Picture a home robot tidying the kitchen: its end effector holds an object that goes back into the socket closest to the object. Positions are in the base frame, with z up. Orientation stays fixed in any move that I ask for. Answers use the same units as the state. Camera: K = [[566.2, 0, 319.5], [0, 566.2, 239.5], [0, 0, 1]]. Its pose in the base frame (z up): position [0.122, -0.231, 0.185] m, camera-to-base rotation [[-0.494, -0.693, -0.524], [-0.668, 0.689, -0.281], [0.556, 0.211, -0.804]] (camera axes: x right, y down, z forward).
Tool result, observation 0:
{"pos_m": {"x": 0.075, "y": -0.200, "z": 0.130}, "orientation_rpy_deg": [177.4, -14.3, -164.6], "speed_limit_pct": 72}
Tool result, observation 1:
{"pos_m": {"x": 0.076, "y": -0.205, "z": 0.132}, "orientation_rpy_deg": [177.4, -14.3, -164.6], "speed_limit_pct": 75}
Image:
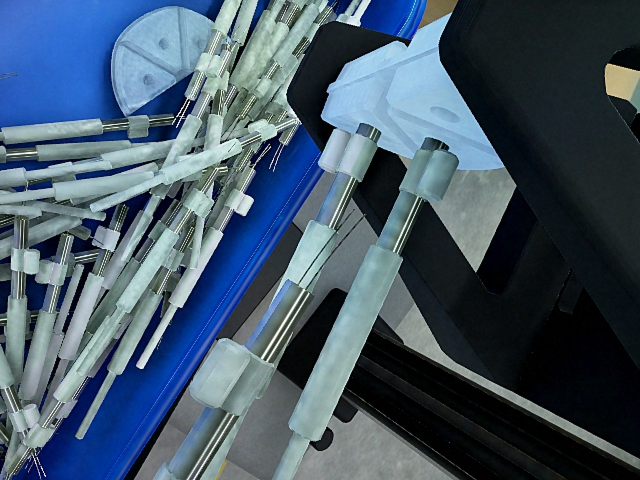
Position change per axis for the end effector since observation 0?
{"x": 0.001, "y": -0.005, "z": 0.002}
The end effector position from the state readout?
{"x": 0.076, "y": -0.205, "z": 0.132}
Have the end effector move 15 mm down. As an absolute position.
{"x": 0.076, "y": -0.205, "z": 0.117}
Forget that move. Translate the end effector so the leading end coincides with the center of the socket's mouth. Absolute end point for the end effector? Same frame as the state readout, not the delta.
{"x": 0.076, "y": -0.221, "z": 0.131}
